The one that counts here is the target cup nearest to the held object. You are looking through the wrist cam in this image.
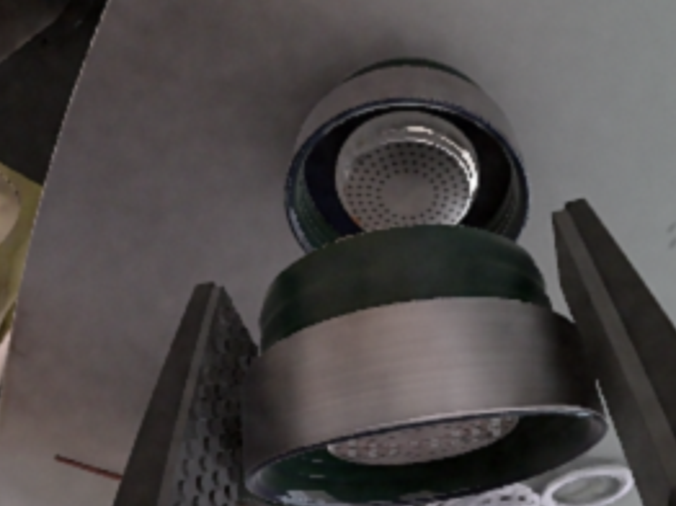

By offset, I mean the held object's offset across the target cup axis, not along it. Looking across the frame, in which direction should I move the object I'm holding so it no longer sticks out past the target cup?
To the right.
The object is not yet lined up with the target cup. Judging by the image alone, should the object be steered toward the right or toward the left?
Toward the right
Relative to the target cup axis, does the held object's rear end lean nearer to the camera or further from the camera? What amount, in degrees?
15.4° further
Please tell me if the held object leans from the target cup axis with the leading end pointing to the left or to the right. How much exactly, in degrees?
8.0° left
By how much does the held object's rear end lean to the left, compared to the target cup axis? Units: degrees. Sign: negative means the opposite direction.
-8.0
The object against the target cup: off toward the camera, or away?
toward the camera
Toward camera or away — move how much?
6 mm away from the camera.
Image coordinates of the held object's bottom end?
(402, 305)
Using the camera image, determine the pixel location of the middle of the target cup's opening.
(407, 209)
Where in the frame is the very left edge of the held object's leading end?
(264, 319)
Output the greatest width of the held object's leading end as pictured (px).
278
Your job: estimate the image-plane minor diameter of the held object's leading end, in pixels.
135
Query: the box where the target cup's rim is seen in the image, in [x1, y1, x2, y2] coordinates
[291, 103, 524, 293]
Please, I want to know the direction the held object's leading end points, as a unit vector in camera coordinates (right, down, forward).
[-0.16, -0.75, 0.64]
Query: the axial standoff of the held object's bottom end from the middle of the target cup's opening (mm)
42
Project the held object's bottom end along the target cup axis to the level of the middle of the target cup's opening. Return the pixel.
(403, 192)
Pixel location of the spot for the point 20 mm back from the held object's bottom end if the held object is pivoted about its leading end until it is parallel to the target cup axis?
(401, 380)
